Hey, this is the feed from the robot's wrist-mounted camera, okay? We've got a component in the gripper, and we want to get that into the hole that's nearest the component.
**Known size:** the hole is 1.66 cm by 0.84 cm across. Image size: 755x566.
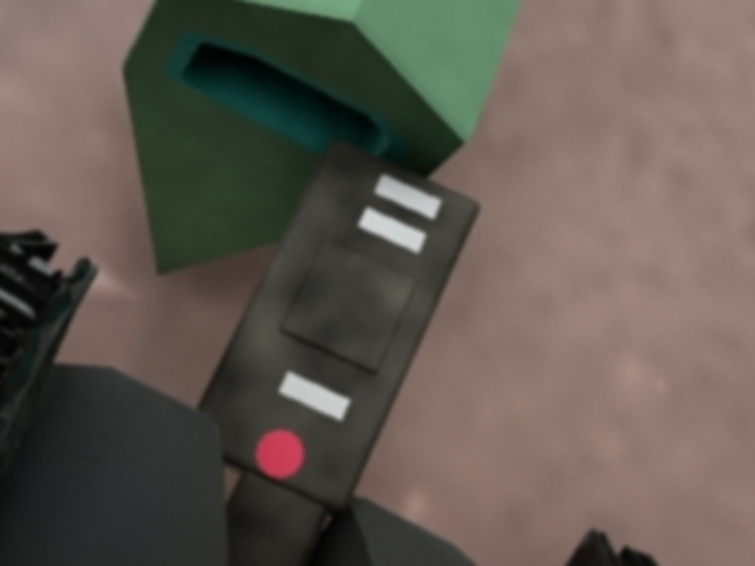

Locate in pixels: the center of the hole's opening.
(287, 105)

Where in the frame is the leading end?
(405, 175)

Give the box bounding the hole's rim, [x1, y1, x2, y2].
[182, 42, 390, 169]

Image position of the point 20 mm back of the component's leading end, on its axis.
(296, 405)

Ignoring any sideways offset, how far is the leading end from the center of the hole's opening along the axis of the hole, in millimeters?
1 mm

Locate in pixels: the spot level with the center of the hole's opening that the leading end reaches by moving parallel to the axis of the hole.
(408, 168)

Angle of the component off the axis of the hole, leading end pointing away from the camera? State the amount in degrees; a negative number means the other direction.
-9.4

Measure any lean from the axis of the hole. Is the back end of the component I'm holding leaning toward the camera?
No.

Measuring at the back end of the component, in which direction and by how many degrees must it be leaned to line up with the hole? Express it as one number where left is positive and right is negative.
-3.5°

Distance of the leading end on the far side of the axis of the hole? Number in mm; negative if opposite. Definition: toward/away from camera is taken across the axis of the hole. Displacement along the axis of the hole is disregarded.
2

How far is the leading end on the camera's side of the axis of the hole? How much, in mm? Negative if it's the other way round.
-2

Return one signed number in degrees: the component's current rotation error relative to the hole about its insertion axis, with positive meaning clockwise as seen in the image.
-14.3
